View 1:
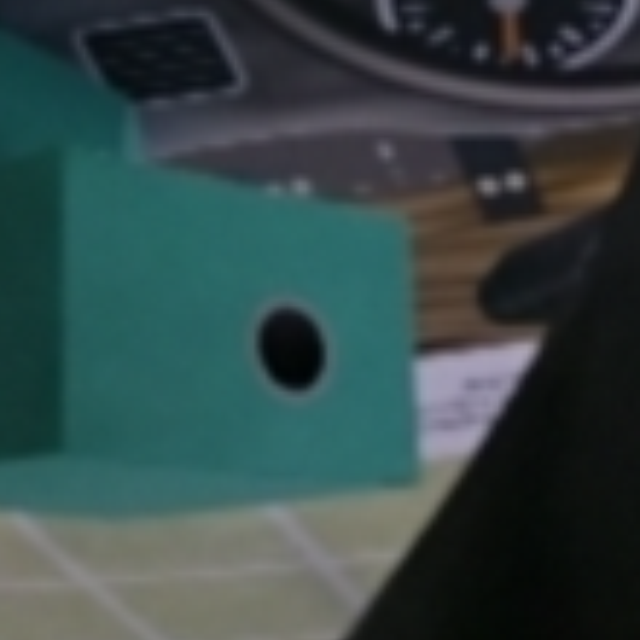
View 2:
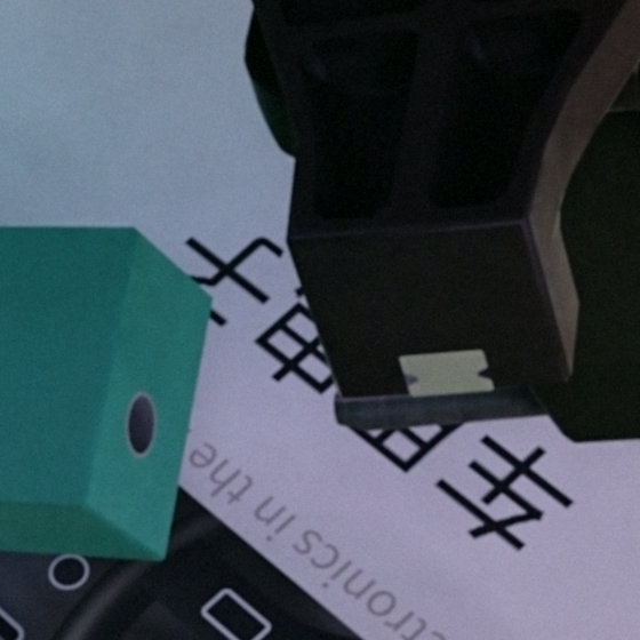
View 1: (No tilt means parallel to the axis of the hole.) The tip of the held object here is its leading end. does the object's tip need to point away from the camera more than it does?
no
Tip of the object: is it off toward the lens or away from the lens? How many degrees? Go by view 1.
Away from the lens, 7.5°
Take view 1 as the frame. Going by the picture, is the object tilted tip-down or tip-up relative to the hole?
tip-down
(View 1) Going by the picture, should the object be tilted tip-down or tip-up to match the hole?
tip-up
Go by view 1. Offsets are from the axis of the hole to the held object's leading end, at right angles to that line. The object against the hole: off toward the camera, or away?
toward the camera
